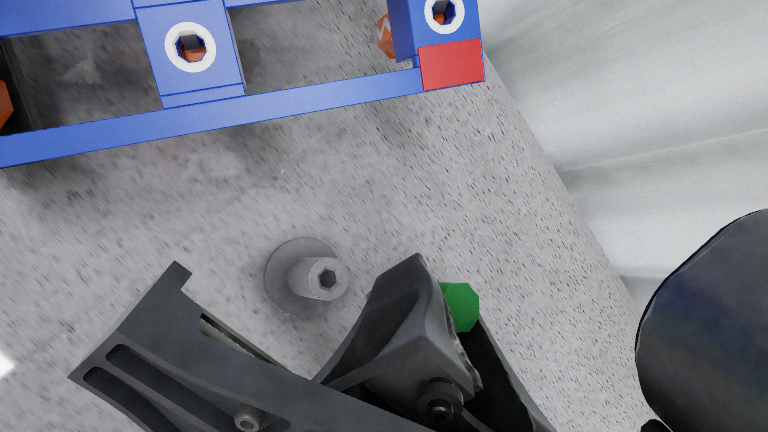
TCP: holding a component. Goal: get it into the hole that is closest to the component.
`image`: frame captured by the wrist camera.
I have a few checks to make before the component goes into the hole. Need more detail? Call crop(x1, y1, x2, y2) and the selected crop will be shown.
crop(290, 250, 390, 350)
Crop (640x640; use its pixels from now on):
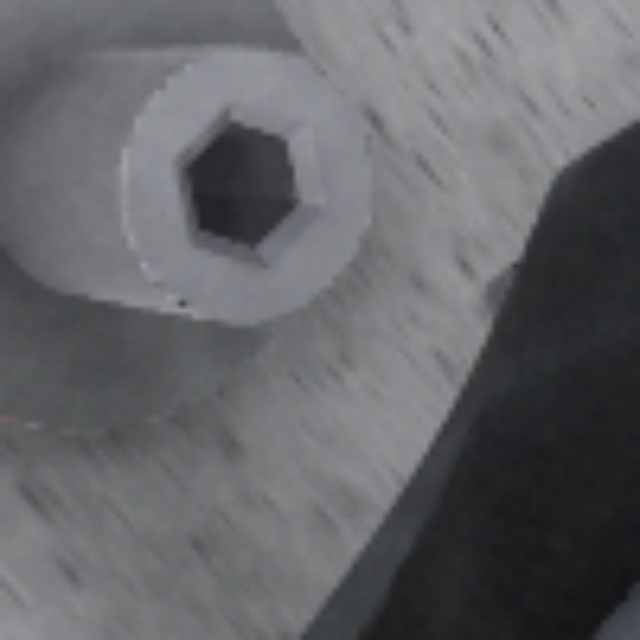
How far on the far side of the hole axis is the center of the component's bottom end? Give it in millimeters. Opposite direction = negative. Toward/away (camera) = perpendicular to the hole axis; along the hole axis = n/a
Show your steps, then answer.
Leading end at (500, 297), hole at (250, 185)
Gap along the axis ≈ 25.8 mm
Pushed straight in, it lands at (349, 276)
Its miss has a component of 109.2 px further from the camera
Scale that way ≈ 11.33 px/mm
Offset = 109.2 / 11.33 = 9.6 mm
Final answer: 9.6
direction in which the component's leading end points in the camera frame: [-0.45, 0.11, 0.89]
